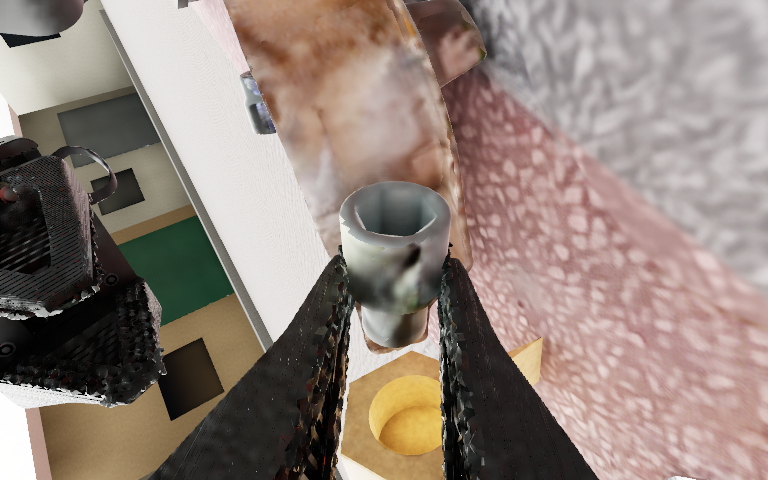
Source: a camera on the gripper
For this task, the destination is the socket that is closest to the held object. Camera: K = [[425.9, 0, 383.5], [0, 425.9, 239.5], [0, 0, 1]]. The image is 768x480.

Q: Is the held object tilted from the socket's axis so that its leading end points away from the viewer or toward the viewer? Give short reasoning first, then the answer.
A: If it were straight, the held object would be seen about 45° from end-on
It's seen about 39° from end-on
Its tail end leans 45 - 39 = 6° toward the viewer, so its leading end points away from the viewer
So: away
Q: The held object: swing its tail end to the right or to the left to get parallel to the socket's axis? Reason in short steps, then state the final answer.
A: Leading end at [394, 322]
30 mm back along its center line: [395, 249]
If it were straight, that would be at [378, 243]
The difference has a component of 15.0 px to the right
At about 3.79 px/mm, that's 15.0 / 3.79 = 4.0 mm
Its tail end leans asin(4.0 / 30) = 8° that way, so its leading end points to the left
So: left
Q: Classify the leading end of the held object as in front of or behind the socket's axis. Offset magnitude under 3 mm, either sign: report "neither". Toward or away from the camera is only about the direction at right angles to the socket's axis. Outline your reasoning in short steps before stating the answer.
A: Leading end at [394, 322], socket at [412, 411]
Gap along the axis ≈ 42.5 mm
Pushed straight in, it lands at [411, 406]
Its miss has a component of 5.7 px away from the viewer
Scale that way ≈ 2.48 px/mm
Offset = 5.7 / 2.48 = 2.3 mm
So: neither
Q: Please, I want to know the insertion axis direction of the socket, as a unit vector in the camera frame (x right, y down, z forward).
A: [0.16, 0.82, 0.56]
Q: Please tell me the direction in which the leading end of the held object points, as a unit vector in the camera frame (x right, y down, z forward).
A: [0.01, 0.77, 0.64]
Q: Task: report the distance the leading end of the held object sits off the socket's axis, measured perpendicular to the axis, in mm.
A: 2.3 mm
